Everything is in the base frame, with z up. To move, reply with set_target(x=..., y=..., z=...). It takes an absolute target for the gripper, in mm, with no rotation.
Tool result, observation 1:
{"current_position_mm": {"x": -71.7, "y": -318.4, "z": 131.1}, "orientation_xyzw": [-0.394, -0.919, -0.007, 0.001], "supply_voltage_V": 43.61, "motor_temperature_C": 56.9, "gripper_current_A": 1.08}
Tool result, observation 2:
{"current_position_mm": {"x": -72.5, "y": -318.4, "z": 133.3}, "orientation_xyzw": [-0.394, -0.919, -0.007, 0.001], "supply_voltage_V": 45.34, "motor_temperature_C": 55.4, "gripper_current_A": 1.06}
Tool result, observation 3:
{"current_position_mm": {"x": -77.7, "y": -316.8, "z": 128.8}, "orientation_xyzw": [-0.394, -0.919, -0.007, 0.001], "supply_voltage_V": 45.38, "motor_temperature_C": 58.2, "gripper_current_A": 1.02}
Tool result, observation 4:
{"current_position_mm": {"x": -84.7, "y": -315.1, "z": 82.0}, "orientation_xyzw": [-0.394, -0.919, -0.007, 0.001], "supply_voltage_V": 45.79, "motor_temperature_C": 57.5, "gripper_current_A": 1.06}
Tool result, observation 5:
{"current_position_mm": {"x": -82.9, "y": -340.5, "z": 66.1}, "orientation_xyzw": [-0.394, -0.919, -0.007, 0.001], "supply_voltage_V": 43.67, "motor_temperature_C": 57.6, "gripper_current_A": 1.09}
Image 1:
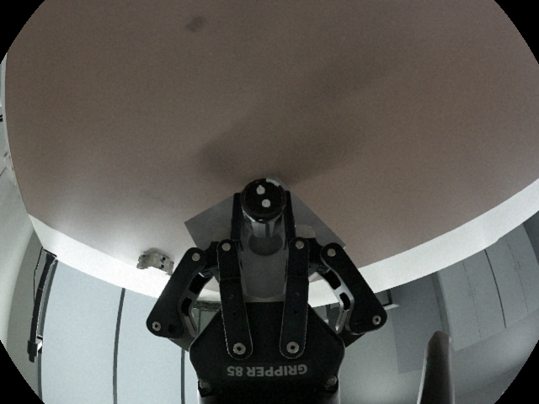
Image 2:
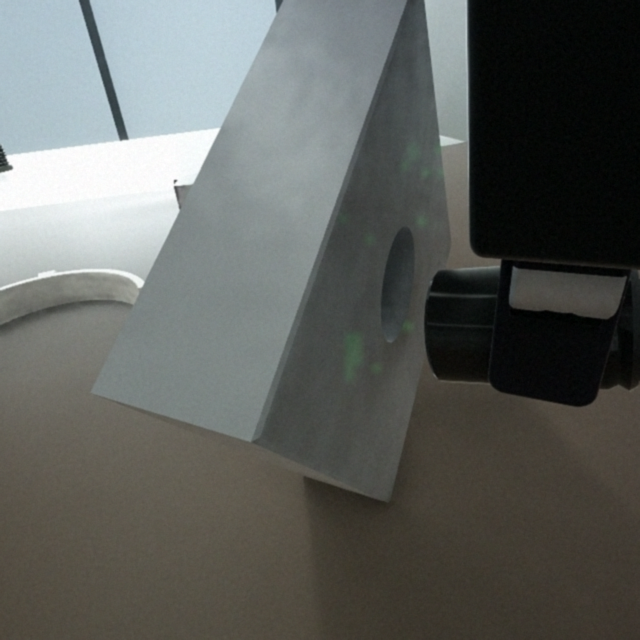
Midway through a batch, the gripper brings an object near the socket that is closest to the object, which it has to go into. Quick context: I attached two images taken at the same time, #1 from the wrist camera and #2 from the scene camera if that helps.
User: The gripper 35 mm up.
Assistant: set_target(x=-82.9, y=-340.5, z=101.1)
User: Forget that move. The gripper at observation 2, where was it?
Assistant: {"x": -72.5, "y": -318.4, "z": 133.3}
